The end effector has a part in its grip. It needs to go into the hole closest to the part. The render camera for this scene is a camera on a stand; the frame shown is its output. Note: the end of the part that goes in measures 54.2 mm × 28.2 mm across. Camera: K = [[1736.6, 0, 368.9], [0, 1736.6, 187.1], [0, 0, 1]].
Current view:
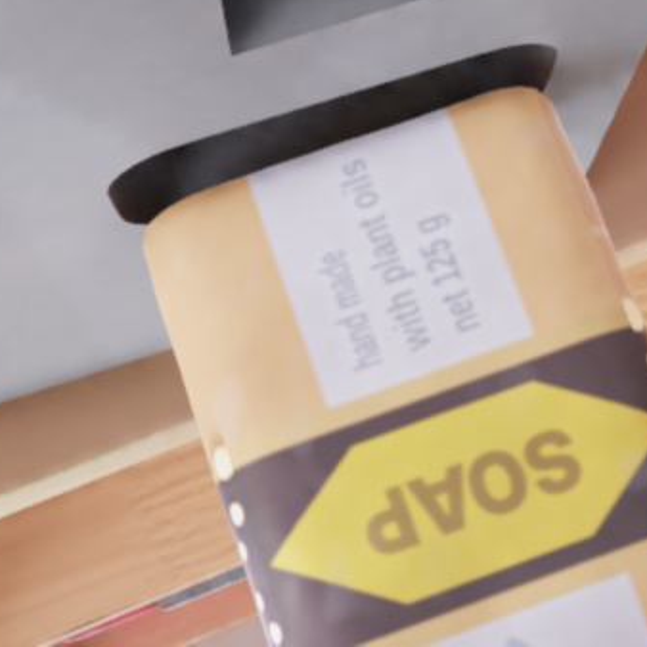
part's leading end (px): [341, 160]
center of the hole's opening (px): [335, 138]
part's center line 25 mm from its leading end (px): [409, 345]
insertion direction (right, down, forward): [-0.31, -0.91, 0.26]
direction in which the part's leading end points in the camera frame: [-0.34, -0.91, 0.25]
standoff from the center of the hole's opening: 1.4 mm
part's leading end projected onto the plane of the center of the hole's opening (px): [337, 150]
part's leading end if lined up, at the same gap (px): [339, 148]
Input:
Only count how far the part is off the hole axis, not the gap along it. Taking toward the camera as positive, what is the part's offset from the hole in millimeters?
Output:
-5.5 mm
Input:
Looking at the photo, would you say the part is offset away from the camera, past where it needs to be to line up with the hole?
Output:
Yes
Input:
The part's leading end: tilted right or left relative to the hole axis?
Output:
left
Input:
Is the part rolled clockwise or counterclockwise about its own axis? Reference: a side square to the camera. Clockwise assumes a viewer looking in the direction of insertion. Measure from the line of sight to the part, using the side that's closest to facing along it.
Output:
clockwise
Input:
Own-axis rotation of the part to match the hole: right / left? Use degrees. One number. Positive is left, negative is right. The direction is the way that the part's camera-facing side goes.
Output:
-3
